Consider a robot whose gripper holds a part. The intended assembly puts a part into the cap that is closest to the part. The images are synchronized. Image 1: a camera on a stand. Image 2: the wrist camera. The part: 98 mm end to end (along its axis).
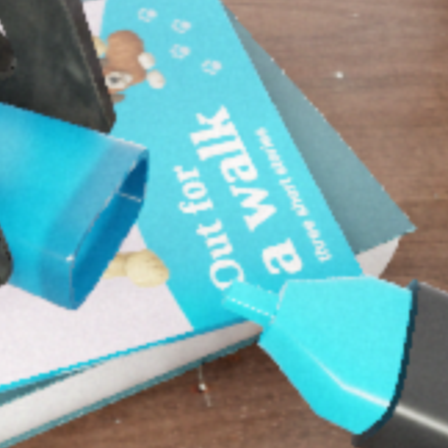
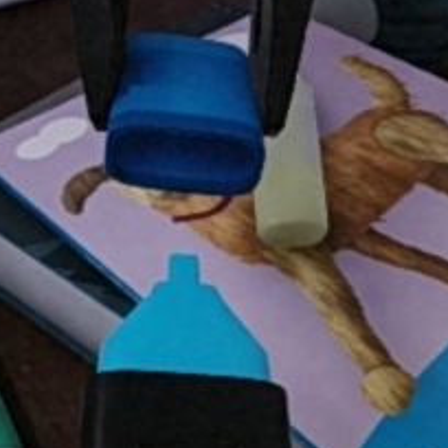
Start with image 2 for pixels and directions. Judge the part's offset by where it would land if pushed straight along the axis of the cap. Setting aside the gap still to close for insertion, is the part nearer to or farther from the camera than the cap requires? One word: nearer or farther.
farther
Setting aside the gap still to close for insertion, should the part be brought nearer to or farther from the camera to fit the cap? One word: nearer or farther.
nearer
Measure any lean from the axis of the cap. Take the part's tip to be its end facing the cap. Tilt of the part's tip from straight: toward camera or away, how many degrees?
Toward, 6°
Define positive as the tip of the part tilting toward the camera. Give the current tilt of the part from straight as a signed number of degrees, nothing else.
6
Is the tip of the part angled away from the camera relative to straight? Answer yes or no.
no
